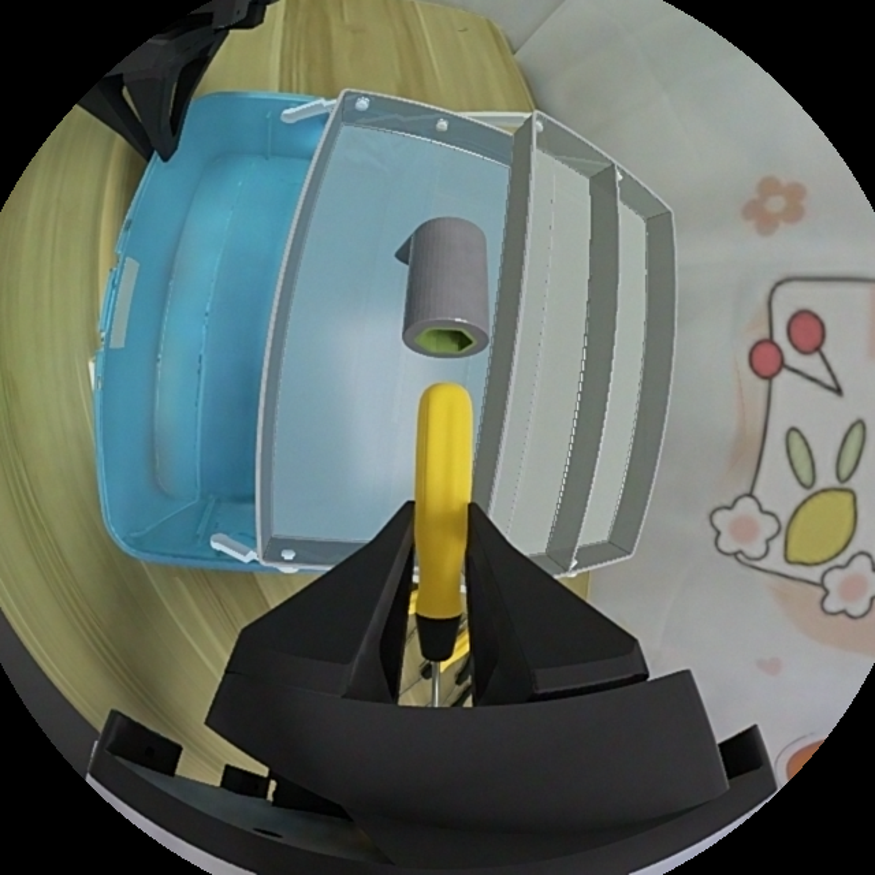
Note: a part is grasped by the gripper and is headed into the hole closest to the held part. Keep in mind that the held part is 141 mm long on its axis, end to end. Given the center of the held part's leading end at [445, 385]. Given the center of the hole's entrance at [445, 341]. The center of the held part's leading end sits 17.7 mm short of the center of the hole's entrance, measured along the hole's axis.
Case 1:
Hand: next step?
Move the part 2 mm to the far side. Then push it straight in.
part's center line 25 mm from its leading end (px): [443, 457]
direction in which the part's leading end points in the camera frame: [0.03, -0.99, 0.15]
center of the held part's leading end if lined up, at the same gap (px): [444, 386]
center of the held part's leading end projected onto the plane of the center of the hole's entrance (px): [447, 339]
